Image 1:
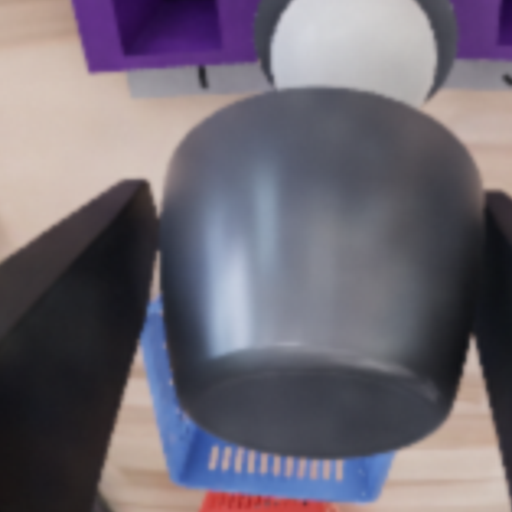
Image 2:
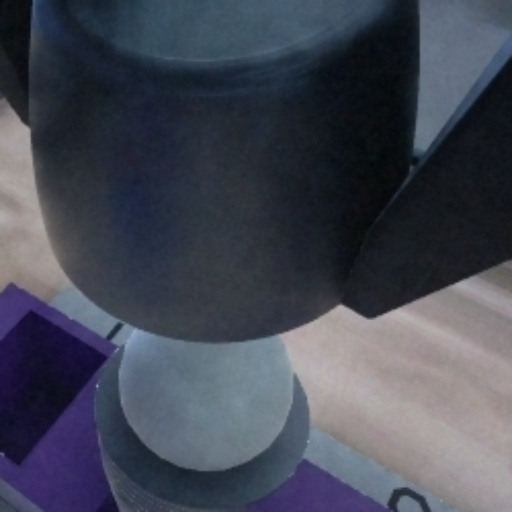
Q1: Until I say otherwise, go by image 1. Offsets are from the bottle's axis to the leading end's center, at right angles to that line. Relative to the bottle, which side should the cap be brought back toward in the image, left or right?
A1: Right

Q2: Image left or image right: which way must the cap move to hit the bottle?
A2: Image right

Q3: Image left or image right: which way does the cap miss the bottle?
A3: Image left

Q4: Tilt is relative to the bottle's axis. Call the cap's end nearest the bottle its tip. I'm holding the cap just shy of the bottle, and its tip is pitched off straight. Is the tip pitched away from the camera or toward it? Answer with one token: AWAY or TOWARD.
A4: TOWARD

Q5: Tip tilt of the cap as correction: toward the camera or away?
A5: As correction, the tip should be tilted 11° away from the camera.

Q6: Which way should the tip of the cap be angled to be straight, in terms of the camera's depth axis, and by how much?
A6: Away from the camera, 11°
